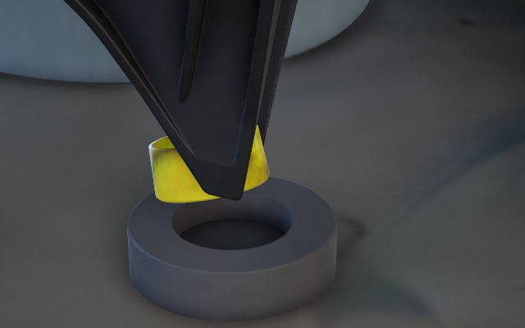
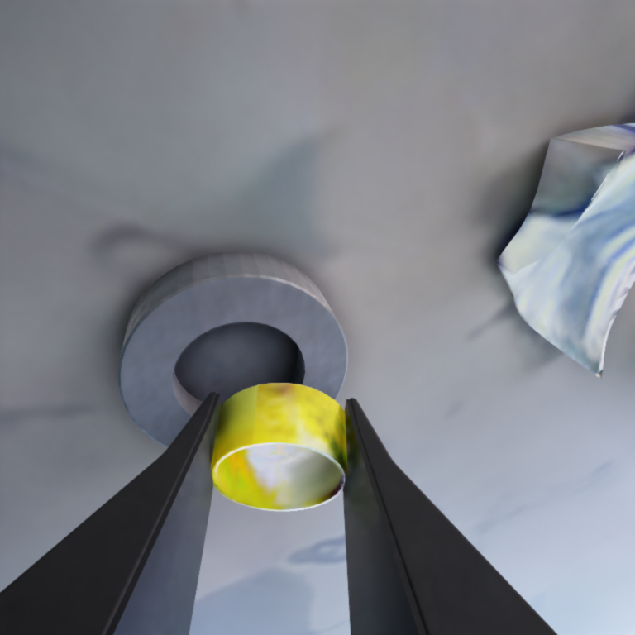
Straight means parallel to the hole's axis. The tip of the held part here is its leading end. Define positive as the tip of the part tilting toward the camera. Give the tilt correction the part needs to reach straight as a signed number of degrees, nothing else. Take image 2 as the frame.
-9.4
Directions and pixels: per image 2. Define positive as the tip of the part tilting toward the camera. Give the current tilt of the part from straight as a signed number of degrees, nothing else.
9.4
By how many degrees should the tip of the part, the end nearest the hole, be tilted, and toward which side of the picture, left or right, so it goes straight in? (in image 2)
15.4° to the left
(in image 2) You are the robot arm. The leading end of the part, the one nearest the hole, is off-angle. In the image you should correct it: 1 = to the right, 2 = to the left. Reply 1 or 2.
2
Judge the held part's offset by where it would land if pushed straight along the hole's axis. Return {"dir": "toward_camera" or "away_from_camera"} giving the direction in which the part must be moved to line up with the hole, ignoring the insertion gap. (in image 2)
{"dir": "toward_camera"}
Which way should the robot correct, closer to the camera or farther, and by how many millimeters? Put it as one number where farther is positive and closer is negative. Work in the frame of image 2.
-6.2 mm
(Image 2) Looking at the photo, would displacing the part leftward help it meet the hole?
Yes
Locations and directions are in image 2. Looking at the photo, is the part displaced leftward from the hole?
No
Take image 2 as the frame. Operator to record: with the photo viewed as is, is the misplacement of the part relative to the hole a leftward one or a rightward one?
Rightward
